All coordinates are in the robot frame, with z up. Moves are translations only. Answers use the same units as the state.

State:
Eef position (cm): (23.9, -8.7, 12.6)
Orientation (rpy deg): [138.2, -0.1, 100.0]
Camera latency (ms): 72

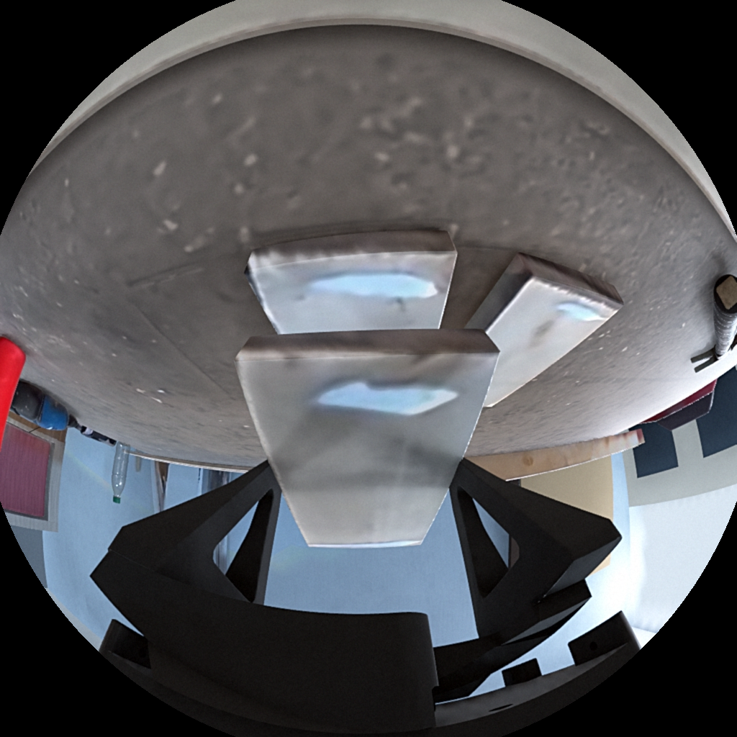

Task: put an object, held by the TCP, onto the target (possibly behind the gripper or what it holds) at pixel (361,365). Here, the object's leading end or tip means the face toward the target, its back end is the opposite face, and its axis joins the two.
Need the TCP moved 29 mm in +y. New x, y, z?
(23.9, -5.8, 12.6)
